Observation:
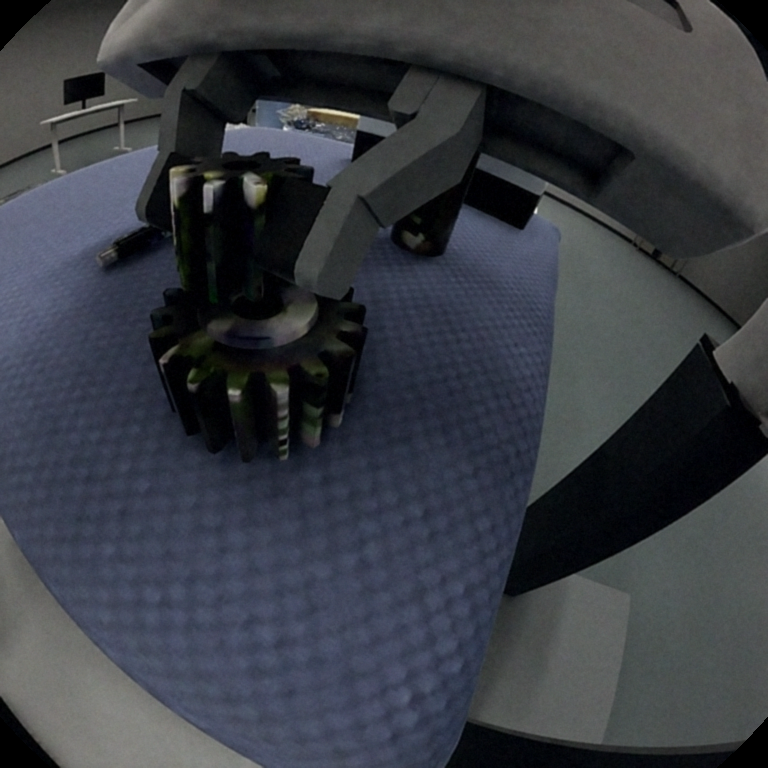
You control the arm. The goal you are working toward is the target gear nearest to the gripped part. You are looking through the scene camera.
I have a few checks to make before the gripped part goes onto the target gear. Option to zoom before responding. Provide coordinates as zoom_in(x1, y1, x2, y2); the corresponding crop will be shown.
zoom_in(100, 160, 390, 450)
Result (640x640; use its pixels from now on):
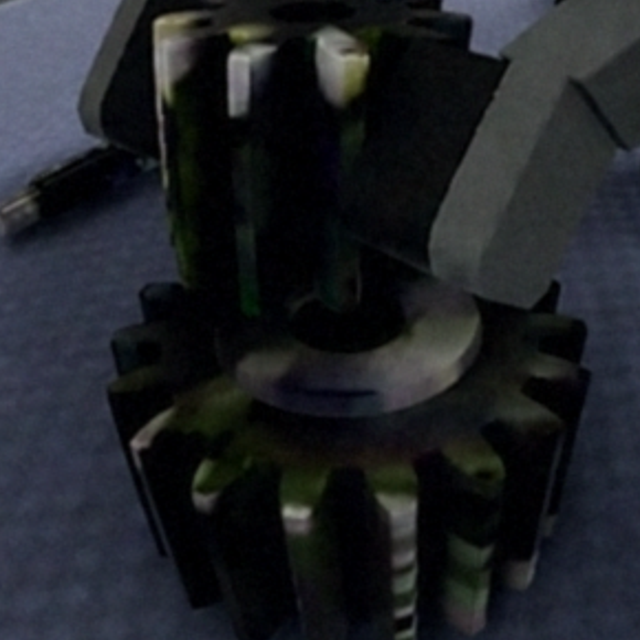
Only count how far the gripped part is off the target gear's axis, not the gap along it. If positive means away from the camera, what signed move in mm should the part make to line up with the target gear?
-10.3 mm
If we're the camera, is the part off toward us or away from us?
away from us
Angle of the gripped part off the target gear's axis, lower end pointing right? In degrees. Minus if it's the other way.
0
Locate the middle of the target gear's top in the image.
(348, 309)
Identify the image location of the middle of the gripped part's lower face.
(307, 237)
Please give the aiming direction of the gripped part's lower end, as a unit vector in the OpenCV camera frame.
[-0.23, 0.65, 0.72]
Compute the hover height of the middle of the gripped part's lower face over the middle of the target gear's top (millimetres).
2.5 mm
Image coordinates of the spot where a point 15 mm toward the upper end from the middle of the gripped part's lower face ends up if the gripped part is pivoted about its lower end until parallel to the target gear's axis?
(308, 107)
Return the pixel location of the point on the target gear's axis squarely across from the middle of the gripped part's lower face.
(348, 288)
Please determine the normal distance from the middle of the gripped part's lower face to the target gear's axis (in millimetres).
11.1 mm
